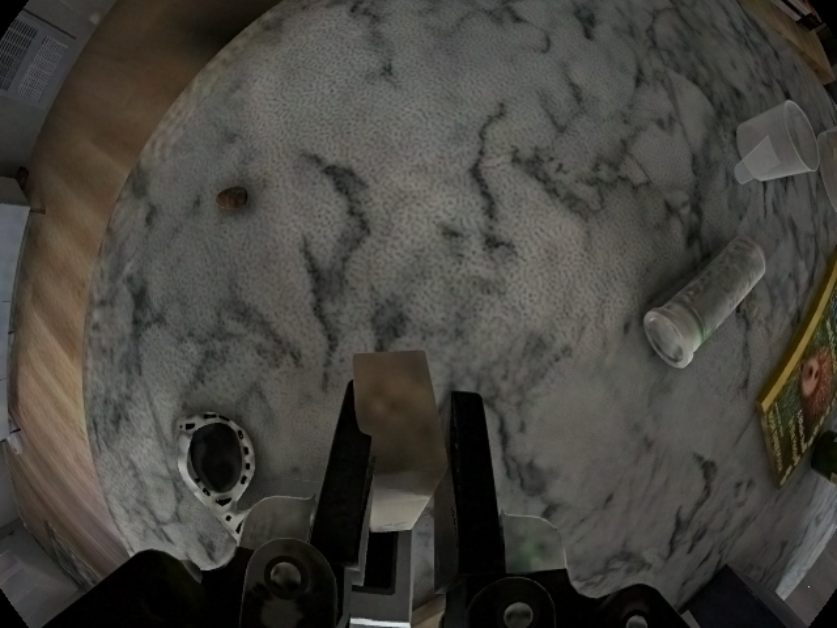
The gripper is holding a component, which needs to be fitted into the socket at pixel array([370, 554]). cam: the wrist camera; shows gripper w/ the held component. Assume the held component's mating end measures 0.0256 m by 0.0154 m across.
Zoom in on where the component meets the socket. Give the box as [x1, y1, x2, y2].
[140, 168, 600, 628]
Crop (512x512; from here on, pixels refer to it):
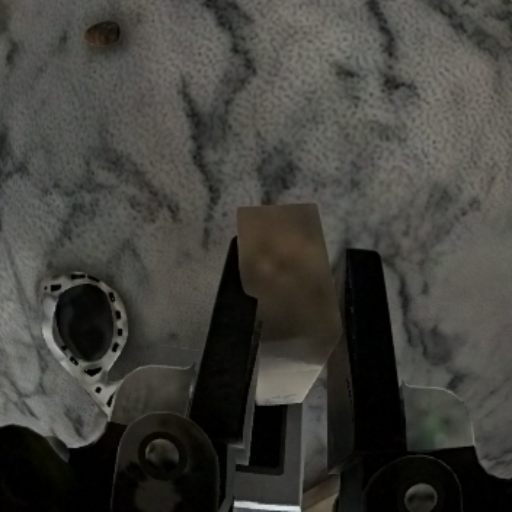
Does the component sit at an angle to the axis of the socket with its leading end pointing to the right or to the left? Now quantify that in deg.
0 deg
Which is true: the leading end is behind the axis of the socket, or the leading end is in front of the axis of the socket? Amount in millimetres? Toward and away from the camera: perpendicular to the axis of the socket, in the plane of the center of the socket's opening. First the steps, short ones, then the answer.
Leading end at [274, 369], socket at [256, 430]
Gap along the axis ≈ 14.7 mm
Pushed straight in, it lands at [277, 385]
Its miss has a component of 39.8 px away from the viewer
Scale that way ≈ 2.55 px/mm
Offset = 39.8 / 2.55 = 15.6 mm
So: behind, 15.6 mm
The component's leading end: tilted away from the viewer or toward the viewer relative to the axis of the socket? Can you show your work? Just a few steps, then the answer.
Leading end at [274, 369]
50 mm back along its center line: [273, 322]
If it were straight, that would be at [260, 280]
The difference has a component of 41.3 px toward the viewer
At about 3.64 px/mm, that's 41.3 / 3.64 = 11.3 mm
Its back end leans asin(11.3 / 50) = 13° that way, so its leading end points away from the viewer
So: away
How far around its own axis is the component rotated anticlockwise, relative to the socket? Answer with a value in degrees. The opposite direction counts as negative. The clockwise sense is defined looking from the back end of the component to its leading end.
10
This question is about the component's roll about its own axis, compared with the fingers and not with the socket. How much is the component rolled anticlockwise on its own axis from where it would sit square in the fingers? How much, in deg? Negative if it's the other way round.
12
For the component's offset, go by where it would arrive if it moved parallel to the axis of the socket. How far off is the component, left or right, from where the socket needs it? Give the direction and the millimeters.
11.5 mm right
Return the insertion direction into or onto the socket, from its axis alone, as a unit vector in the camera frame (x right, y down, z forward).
[0.00, 0.82, 0.57]
